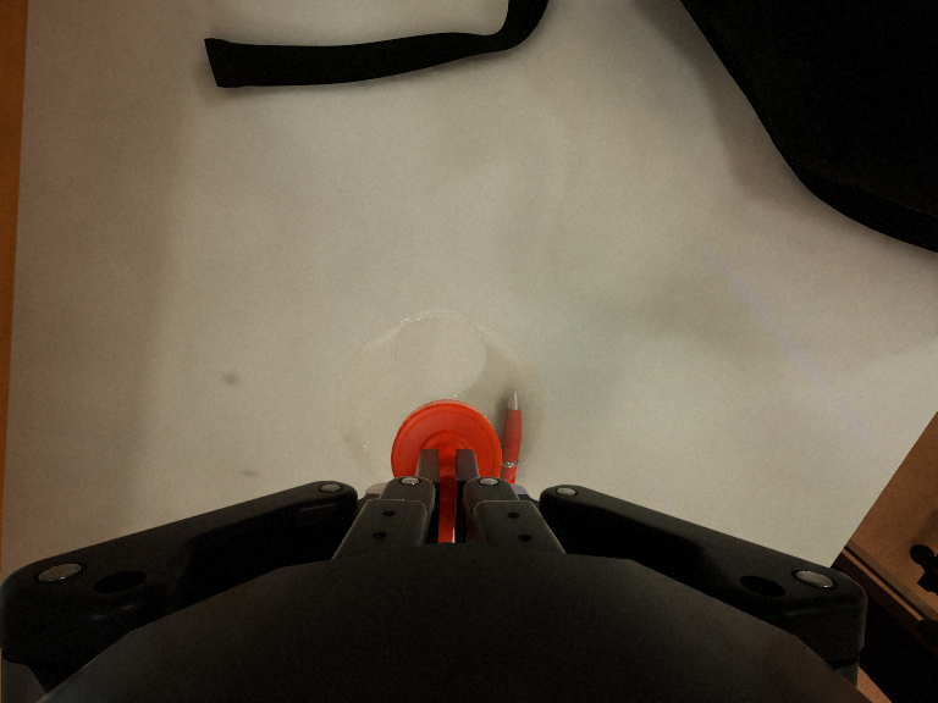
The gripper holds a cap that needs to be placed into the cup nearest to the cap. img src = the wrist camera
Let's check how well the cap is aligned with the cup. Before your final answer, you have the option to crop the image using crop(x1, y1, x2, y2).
crop(200, 160, 680, 640)
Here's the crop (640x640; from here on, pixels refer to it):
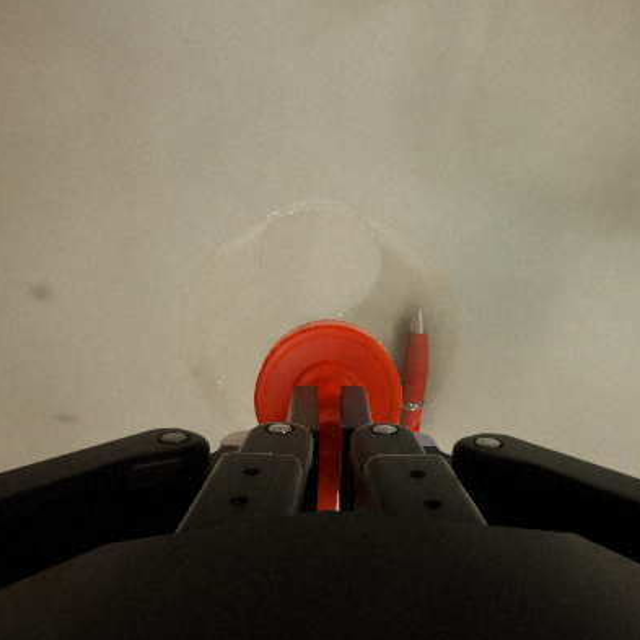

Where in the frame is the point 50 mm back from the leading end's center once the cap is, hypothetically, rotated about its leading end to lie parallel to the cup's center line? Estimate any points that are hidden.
(335, 512)

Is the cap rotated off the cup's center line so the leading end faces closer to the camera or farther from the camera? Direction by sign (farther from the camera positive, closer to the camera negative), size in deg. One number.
19.3

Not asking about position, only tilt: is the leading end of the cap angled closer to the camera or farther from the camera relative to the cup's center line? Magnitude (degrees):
farther, 19.3°

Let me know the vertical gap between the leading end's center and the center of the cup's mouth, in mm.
23.3 mm

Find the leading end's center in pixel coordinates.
(328, 393)

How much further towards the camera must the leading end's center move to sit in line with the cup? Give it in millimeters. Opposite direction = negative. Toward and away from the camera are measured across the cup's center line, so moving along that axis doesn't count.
5.5

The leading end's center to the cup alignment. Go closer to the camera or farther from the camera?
closer

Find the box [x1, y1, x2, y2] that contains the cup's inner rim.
[185, 210, 457, 455]

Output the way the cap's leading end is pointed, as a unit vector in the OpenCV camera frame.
[-0.06, 0.01, 1.00]

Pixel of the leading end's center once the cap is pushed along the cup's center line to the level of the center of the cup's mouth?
(325, 356)

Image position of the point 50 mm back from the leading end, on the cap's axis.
(329, 441)

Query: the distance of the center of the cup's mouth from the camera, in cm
20.9 cm

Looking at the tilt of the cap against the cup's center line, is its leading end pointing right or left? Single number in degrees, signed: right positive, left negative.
0.4

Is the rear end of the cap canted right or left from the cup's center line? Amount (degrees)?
left, 0.4°

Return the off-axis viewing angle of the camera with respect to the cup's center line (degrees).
26.4°

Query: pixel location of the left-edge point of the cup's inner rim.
(185, 350)
